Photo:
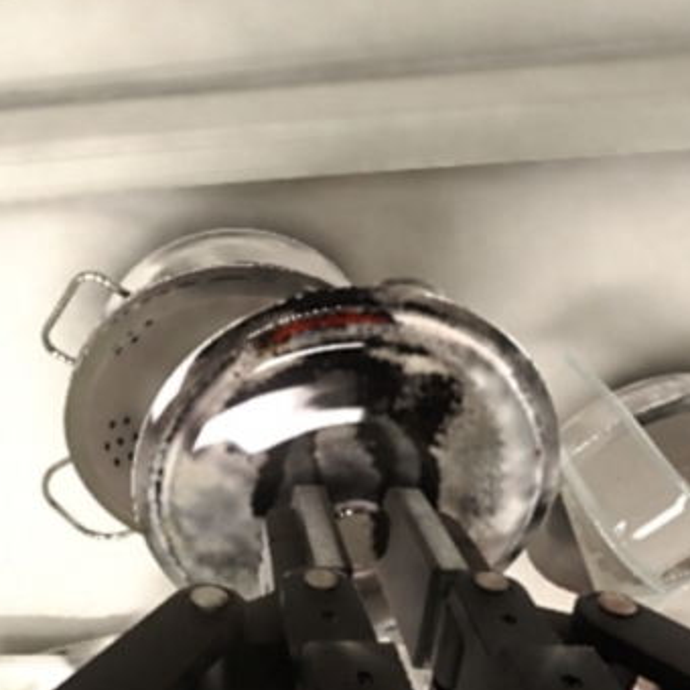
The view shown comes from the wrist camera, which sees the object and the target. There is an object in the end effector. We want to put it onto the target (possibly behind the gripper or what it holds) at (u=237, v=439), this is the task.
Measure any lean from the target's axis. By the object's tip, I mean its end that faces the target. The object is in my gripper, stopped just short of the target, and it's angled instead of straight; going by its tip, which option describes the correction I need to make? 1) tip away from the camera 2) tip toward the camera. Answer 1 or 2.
2

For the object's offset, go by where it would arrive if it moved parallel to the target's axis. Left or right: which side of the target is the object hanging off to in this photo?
right

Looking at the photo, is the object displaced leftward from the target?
No

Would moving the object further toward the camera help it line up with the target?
No

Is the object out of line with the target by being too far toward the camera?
Yes

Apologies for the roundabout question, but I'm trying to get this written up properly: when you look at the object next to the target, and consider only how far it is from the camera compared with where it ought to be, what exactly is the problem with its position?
It's too close to the camera
